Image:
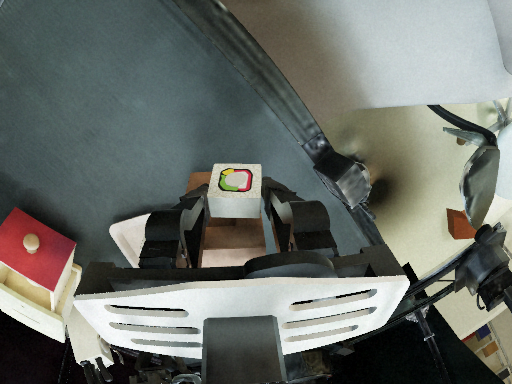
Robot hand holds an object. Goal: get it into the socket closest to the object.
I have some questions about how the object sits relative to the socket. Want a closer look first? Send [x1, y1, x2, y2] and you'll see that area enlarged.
[180, 130, 370, 320]
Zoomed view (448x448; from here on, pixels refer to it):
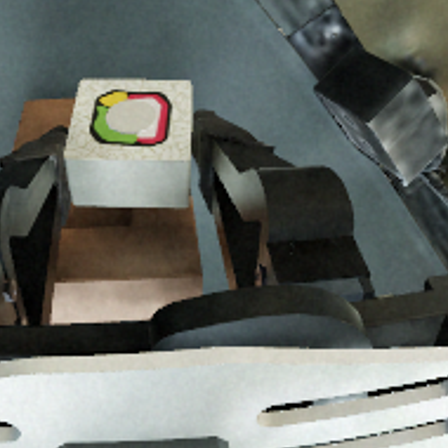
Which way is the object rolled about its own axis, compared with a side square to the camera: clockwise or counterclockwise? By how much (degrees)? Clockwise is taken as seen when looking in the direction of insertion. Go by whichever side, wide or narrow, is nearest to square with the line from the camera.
7° clockwise
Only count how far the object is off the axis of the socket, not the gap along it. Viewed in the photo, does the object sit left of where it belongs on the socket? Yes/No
No
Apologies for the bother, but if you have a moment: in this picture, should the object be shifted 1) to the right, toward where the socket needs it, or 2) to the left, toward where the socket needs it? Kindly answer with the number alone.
2
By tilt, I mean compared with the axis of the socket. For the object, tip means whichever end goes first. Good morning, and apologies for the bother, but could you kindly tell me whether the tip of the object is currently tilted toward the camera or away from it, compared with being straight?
Away
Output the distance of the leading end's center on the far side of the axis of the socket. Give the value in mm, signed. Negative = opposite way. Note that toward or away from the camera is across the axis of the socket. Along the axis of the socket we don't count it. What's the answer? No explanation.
-6
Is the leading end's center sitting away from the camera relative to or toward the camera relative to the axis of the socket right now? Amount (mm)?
6 mm toward
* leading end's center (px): [134, 165]
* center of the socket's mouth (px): [78, 190]
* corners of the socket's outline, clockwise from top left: [32, 159], [131, 155], [133, 225], [19, 230]
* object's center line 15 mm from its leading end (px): [132, 132]
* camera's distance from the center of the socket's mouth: 21.1 cm
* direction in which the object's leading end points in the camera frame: [-0.01, 0.72, 0.70]
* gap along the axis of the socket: 14 mm
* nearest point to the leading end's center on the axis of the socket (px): [74, 159]
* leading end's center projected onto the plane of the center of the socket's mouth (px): [136, 196]
